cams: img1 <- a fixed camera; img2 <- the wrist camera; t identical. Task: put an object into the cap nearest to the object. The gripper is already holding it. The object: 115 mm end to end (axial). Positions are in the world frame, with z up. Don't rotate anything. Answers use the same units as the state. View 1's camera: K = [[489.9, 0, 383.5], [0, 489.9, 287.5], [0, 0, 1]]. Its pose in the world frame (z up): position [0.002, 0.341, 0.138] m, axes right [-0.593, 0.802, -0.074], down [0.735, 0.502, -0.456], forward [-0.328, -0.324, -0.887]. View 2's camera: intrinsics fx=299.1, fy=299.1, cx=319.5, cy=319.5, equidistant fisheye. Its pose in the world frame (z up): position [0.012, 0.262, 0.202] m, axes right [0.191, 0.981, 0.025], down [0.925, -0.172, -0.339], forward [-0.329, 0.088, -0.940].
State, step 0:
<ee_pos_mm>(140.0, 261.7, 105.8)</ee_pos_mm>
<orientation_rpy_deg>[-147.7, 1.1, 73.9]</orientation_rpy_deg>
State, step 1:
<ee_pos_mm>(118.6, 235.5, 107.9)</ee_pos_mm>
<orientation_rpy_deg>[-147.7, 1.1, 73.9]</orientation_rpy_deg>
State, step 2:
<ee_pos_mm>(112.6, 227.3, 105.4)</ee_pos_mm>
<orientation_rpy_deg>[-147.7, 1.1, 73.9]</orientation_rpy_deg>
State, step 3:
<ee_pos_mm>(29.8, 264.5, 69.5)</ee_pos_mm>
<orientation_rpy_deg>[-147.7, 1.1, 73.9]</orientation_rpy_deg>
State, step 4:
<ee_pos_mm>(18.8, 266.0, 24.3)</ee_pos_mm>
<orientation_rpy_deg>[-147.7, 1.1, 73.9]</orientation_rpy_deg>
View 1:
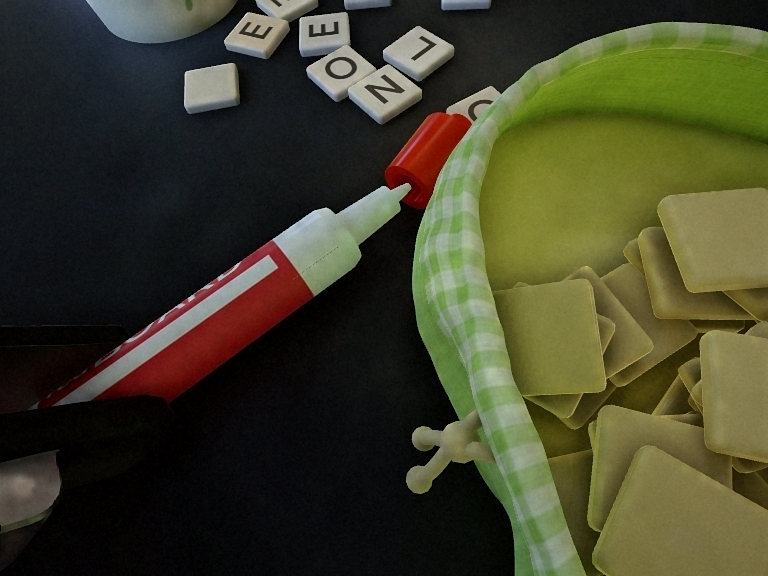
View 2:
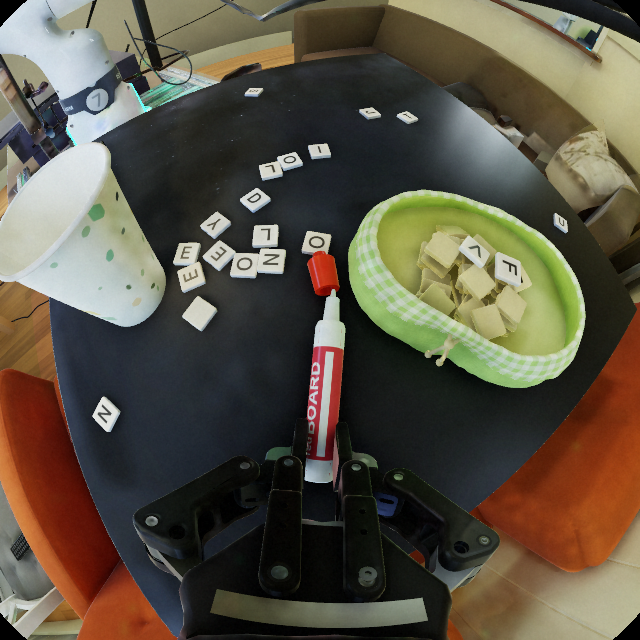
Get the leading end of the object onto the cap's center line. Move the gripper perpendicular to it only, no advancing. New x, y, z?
(18.8, 263.0, 17.9)
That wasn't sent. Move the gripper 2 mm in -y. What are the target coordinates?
(18.8, 264.0, 24.3)
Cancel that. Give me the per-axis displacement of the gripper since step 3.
(-11.0, 1.5, -45.2)
